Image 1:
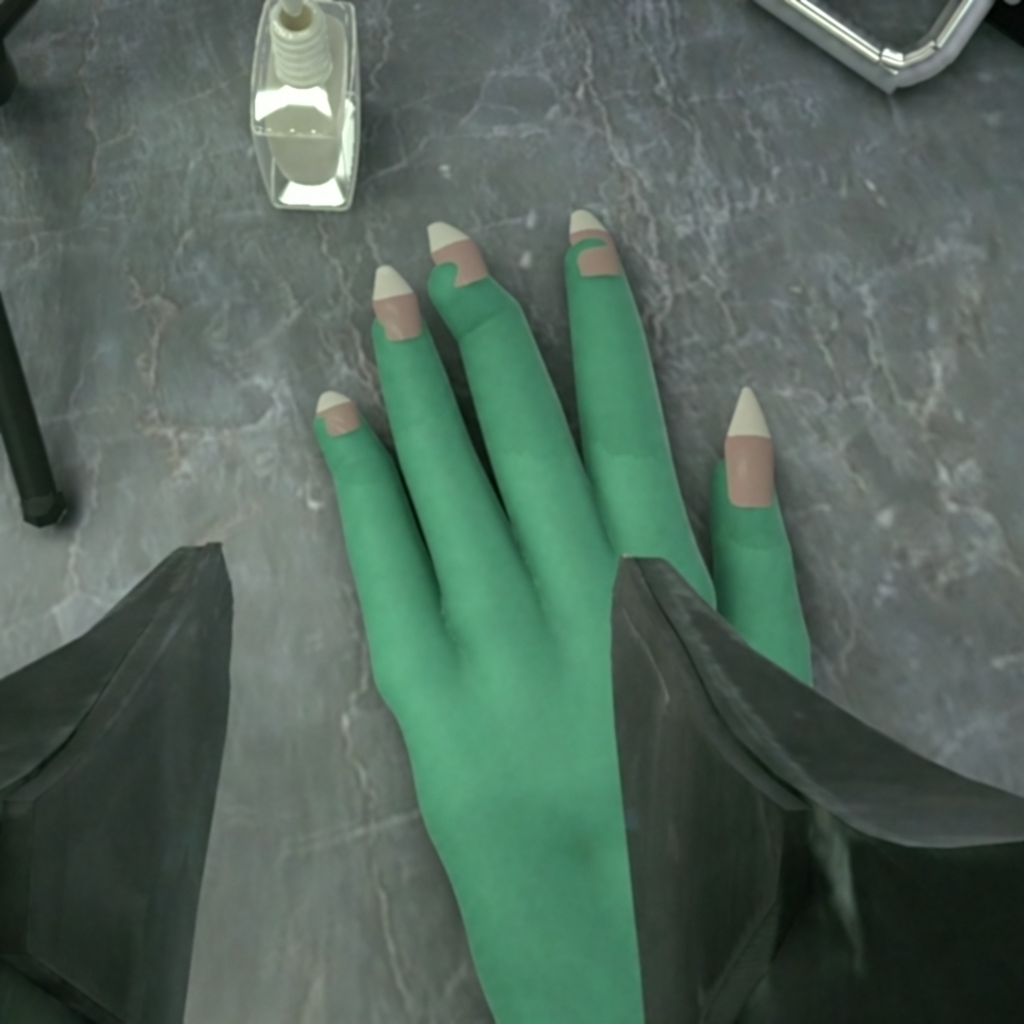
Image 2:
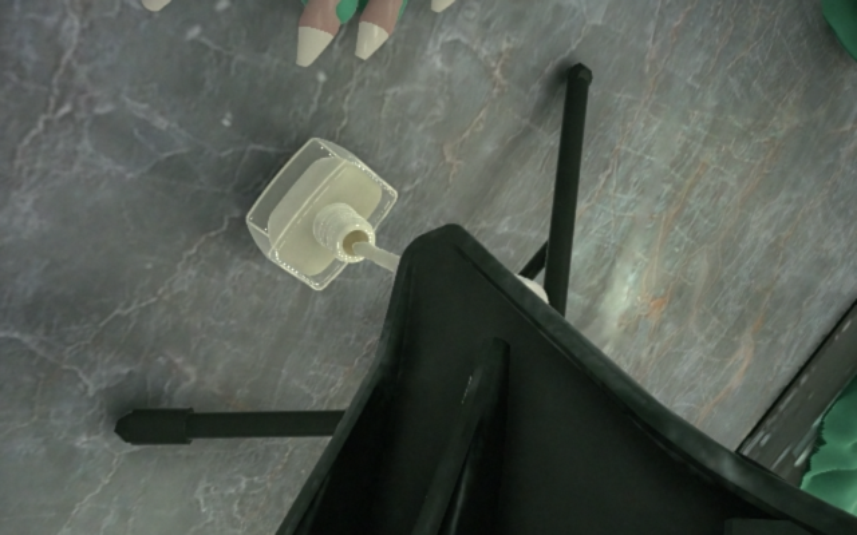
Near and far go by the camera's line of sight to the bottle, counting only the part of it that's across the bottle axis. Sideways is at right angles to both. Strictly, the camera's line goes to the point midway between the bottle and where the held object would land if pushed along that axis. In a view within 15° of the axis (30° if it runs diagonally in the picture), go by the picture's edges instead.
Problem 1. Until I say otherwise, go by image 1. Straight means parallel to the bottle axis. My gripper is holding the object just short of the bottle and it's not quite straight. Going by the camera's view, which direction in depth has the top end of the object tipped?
Toward the camera
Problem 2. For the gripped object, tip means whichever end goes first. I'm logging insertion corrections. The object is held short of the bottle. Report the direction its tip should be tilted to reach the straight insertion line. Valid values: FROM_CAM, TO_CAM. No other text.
TO_CAM
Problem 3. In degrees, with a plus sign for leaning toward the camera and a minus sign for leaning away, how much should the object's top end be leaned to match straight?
-7.2°
